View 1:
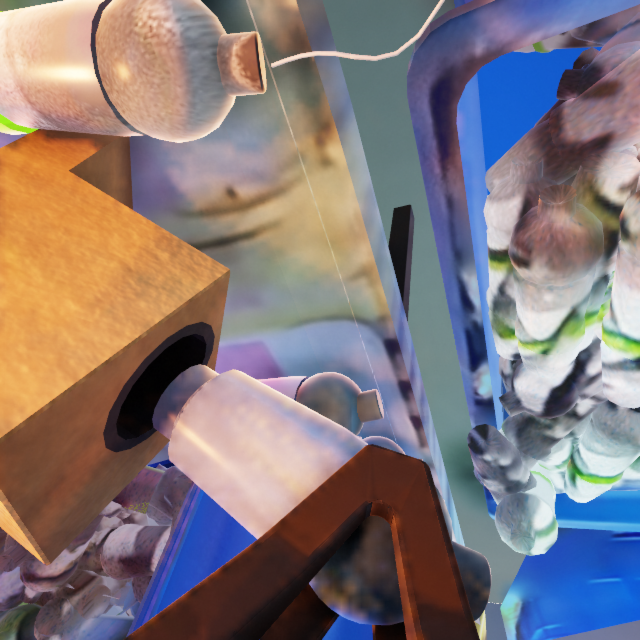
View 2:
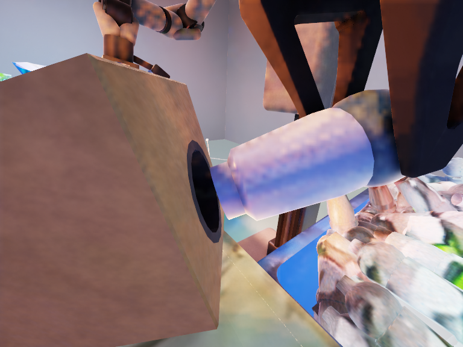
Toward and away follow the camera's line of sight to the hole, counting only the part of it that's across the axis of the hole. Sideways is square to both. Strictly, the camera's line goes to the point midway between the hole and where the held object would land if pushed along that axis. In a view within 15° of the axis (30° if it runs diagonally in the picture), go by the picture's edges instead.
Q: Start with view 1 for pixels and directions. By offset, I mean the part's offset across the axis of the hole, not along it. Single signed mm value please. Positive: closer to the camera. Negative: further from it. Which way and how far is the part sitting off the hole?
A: -3

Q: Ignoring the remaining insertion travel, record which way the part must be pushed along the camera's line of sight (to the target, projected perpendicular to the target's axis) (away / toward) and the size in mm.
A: Toward, 3 mm

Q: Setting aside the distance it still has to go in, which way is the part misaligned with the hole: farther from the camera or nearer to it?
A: Farther

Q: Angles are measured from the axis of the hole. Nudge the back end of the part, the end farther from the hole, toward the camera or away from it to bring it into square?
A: Away from it

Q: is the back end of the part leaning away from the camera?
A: no
